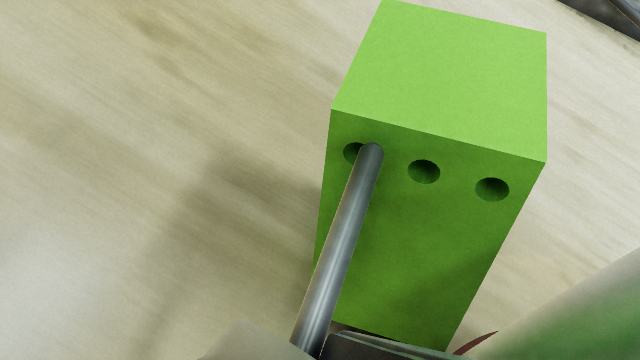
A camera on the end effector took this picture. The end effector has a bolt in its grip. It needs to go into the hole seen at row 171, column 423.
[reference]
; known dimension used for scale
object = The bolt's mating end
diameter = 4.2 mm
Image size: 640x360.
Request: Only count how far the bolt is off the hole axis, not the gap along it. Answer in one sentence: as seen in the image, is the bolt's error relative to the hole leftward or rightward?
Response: Its error is leftward.

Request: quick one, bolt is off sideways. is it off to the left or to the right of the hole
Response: to the left

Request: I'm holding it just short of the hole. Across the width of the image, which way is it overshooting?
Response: To the left.

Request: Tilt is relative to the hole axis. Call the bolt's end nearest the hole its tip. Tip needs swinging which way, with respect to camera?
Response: Away from the camera.

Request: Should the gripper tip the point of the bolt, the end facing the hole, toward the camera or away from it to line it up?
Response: Away from it

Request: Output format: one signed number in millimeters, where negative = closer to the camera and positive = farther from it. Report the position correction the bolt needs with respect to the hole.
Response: 3.0

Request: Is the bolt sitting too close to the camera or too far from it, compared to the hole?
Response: Too close
